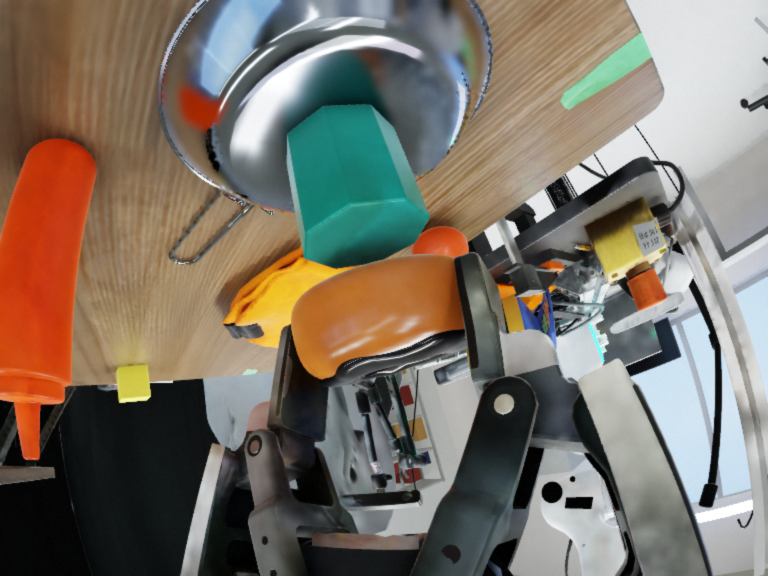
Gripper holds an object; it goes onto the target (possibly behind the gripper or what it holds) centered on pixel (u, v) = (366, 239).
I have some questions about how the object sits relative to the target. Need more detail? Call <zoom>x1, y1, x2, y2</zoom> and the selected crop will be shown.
<zoom>240, 170, 490, 420</zoom>
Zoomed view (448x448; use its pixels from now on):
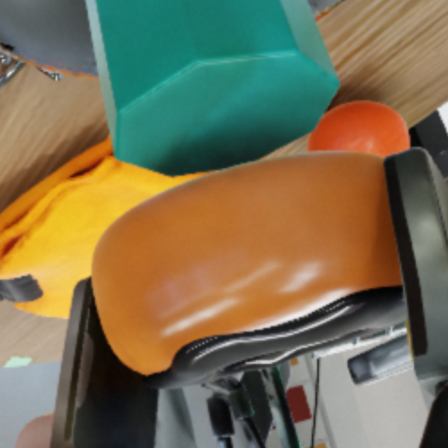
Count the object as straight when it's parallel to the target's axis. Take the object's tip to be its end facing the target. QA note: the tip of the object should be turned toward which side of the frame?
Left
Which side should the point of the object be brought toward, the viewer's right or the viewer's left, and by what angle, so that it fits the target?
The viewer's left, 1.6°
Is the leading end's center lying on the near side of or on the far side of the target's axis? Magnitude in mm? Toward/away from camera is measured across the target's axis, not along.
Far side, 14.8 mm
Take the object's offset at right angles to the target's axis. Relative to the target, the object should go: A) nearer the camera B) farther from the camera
A
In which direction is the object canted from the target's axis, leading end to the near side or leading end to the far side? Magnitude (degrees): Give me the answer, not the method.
Near side, 4.8°
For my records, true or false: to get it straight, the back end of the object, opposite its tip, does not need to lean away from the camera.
True
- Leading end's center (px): (245, 206)
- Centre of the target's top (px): (226, 123)
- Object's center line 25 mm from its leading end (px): (279, 340)
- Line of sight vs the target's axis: 62.6°
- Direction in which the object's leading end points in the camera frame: [-0.24, -0.94, 0.25]
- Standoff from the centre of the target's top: 9.7 mm
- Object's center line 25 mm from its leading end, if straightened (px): (283, 337)
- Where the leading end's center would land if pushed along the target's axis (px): (232, 159)
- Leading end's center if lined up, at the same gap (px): (240, 175)
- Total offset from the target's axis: 14.8 mm
